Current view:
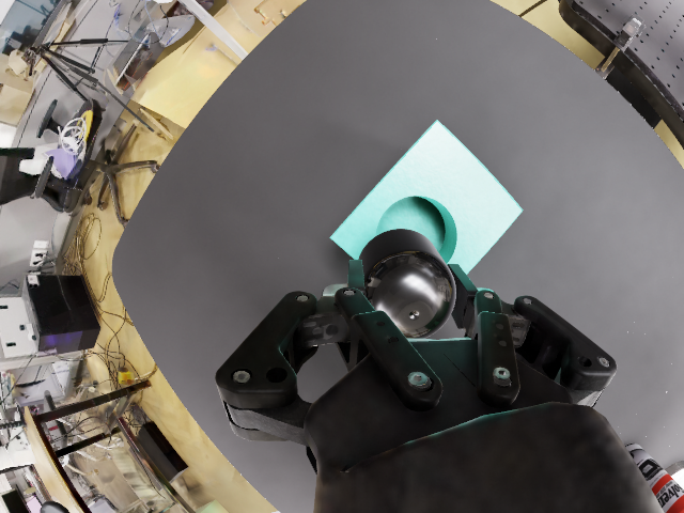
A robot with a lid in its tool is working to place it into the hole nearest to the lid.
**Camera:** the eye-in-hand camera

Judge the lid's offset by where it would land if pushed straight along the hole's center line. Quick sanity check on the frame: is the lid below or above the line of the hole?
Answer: Below

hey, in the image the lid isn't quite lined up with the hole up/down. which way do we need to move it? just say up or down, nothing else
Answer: up

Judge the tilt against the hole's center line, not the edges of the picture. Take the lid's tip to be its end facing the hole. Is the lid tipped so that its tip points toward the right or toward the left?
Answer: Its tip points toward the left.

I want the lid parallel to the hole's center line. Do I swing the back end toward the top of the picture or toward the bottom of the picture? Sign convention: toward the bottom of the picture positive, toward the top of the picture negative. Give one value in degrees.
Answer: -10

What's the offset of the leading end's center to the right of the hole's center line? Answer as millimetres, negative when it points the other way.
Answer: -12.0
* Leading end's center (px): (398, 268)
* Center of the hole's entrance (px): (417, 237)
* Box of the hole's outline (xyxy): [375, 195, 457, 278]
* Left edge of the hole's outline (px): (375, 237)
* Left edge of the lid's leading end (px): (356, 269)
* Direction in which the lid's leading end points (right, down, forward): [0.03, -0.38, 0.93]
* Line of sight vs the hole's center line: 13 degrees
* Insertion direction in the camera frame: [0.08, -0.21, 0.98]

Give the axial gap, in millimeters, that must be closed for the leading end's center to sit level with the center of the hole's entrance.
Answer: Hard to tell when looking along the axis: about 2 to 22 mm. A side view would settle it.
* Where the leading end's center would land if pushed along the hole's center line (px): (397, 266)
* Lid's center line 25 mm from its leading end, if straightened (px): (403, 280)
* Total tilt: 11 degrees
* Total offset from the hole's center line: 22.5 mm
